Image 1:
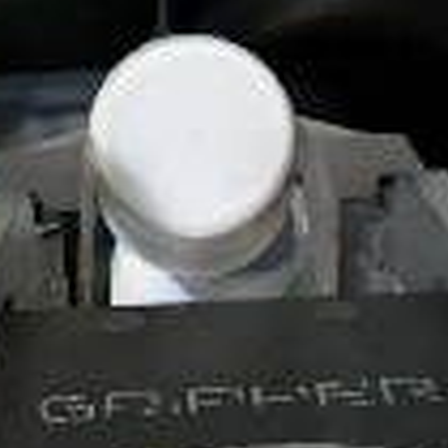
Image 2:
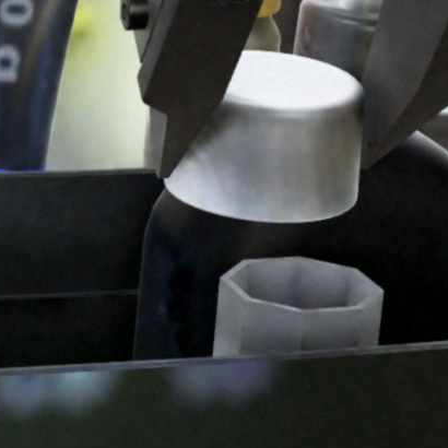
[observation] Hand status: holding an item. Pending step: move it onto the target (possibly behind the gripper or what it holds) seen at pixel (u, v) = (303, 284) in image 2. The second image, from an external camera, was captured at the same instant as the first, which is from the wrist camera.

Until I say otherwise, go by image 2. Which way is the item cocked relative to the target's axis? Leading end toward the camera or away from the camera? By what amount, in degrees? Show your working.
If it were straight, the item would be seen about 72° from end-on
It's seen about 70° from end-on
Its top leans 72 - 70 = 2° toward the camera, so its leading end points away from the camera
Final answer: Away, 2 degrees
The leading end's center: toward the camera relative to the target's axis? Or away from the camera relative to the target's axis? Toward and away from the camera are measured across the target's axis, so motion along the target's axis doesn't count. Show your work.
Image 2: leading end at (260, 189), target at (303, 284)
Image 1: leading end at (193, 176), target at (241, 209)
Let g be the gap along the axis, d the offset away from image 2's camera, and s the offset to the right in image 2
s ≈ -8.5 mm
In image 2 it looks 14.8 mm out along the axis: 0.94 g + 0.34 d = 14.8
In image 1 it looks 3.3 mm out along the axis: 0.35 g + 0.94 d - 0.08 s = 3.3
Solving: g = 17.0 mm, d = -3.6 mm
Final answer: Toward
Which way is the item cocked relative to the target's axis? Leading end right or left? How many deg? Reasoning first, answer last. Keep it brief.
Leading end at (260, 189)
10 mm back along its center line: (265, 131)
If it were straight, that would be at (266, 130)
The difference has a component of 0.4 px left
At about 6.13 px/mm, that's 0.4 / 6.13 = 0.1 mm
Its top leans asin(0.1 / 10) = 1° that way, so its leading end points right
Final answer: Right, 1 degree
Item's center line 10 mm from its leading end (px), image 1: (194, 154)
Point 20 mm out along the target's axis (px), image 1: (250, 165)
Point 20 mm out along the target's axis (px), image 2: (314, 170)
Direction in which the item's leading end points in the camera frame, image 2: [-0.08, 0.93, 0.35]
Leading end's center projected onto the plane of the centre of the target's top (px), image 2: (251, 286)
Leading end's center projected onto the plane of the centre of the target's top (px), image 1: (188, 213)
